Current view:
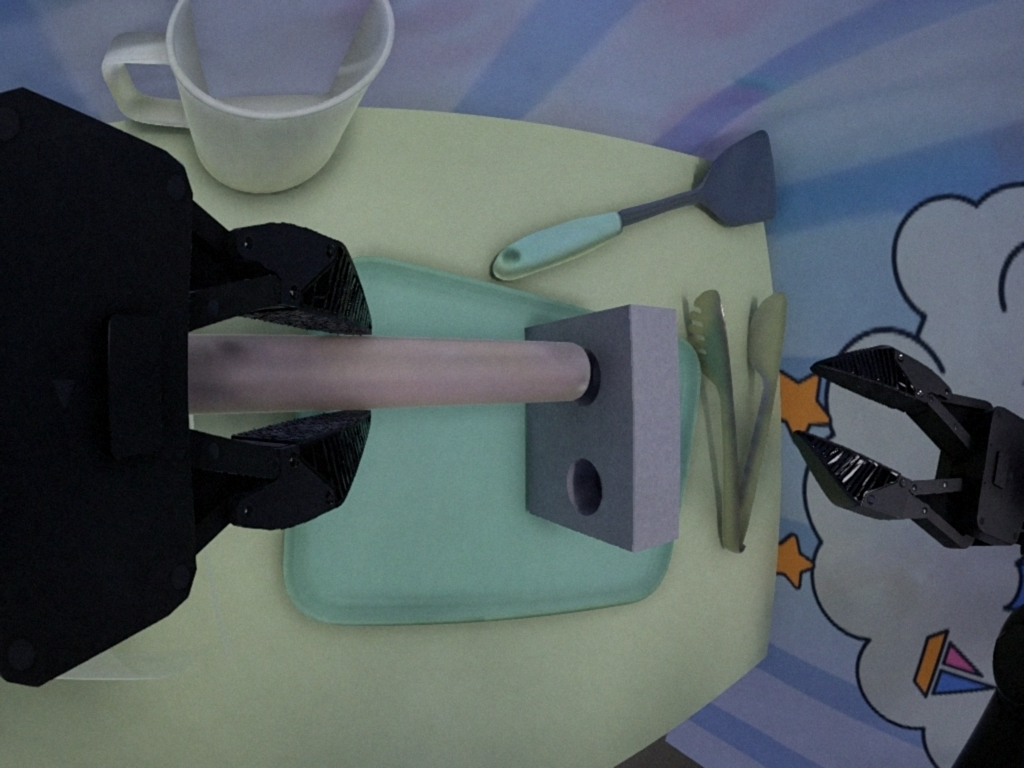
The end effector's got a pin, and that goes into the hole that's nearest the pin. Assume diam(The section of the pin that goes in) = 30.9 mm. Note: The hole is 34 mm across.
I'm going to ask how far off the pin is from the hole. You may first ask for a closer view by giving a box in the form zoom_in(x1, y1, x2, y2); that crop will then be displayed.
zoom_in(350, 230, 710, 590)
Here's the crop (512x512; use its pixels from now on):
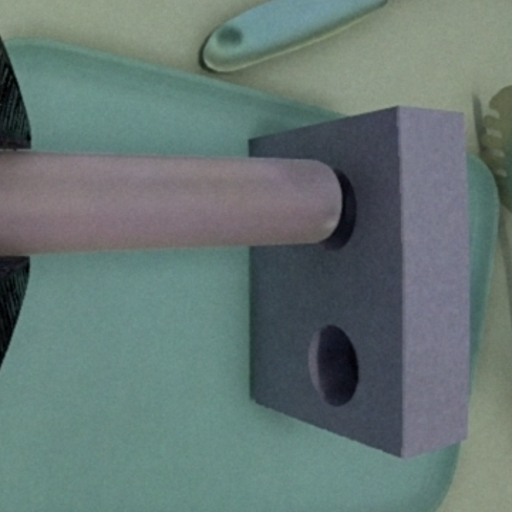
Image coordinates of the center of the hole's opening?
(329, 209)
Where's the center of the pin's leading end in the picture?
(317, 201)
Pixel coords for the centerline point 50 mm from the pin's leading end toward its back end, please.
(198, 201)
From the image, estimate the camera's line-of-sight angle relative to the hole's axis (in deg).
53°
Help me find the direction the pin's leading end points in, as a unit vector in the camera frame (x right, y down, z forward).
[0.84, -0.02, 0.54]
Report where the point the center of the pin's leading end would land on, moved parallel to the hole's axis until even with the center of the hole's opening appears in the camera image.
(346, 201)
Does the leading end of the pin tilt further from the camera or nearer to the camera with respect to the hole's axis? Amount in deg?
Further, 4°
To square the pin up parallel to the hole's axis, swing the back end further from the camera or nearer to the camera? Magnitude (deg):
Further, 4°
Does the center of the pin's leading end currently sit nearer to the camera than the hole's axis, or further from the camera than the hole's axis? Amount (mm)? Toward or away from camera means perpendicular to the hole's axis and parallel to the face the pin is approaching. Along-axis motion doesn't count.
Nearer, 11.1 mm
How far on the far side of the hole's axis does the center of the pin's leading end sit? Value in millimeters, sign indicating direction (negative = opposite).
-11.1
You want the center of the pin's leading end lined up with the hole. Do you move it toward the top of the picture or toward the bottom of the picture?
Down
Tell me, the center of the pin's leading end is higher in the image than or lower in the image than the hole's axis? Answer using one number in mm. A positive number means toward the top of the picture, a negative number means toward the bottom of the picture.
3.1
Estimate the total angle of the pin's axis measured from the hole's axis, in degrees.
4°
